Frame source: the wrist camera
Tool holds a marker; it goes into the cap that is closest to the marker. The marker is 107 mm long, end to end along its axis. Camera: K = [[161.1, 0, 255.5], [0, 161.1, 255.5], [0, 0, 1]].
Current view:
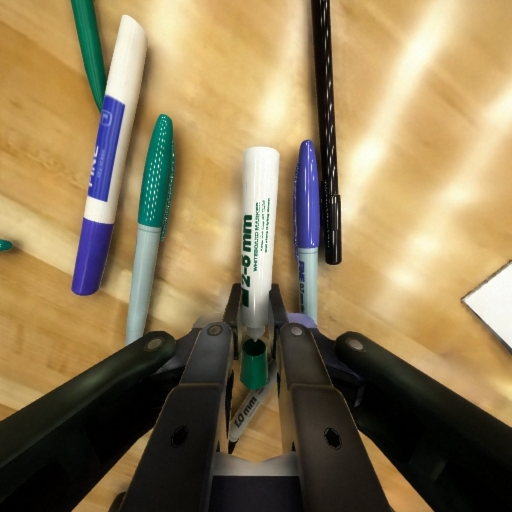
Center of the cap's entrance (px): [254, 346]
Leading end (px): [255, 341]
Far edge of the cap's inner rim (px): [254, 338]
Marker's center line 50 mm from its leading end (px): [257, 266]
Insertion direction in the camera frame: [-0.03, 0.97, 0.22]
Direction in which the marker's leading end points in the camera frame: [-0.03, 0.97, 0.23]
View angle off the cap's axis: 48°
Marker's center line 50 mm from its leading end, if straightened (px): [257, 266]
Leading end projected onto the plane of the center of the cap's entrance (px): [255, 344]
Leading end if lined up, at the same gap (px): [254, 343]
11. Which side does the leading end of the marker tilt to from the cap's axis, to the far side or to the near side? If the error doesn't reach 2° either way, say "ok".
ok
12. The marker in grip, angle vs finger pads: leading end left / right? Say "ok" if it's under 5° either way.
ok
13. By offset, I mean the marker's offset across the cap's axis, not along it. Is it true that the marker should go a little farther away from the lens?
No
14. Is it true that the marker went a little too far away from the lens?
Yes
